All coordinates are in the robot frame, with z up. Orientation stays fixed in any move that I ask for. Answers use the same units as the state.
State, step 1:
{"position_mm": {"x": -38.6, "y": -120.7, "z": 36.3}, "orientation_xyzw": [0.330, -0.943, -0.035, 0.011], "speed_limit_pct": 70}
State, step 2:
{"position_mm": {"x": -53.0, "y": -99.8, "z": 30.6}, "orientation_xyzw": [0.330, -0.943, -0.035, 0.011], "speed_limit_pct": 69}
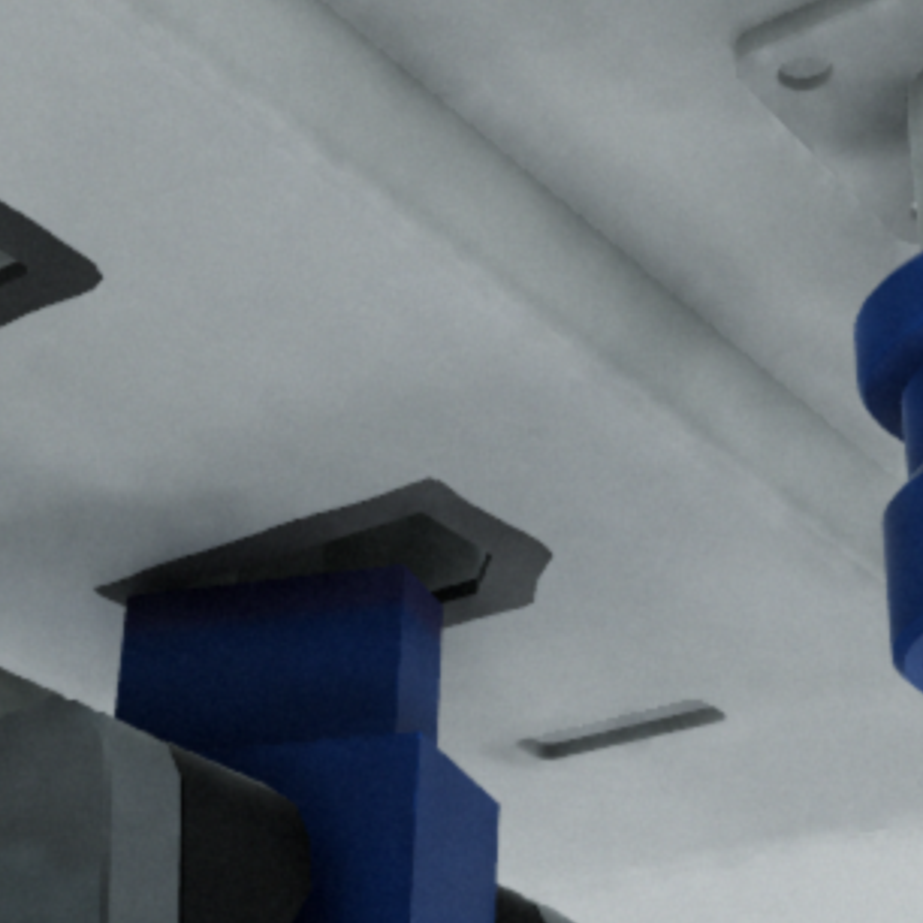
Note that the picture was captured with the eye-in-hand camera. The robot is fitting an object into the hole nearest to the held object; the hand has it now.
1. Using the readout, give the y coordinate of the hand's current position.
-99.8

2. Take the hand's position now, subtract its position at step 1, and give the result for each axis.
{"x": -14.4, "y": 20.9, "z": -5.7}

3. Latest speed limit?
69%
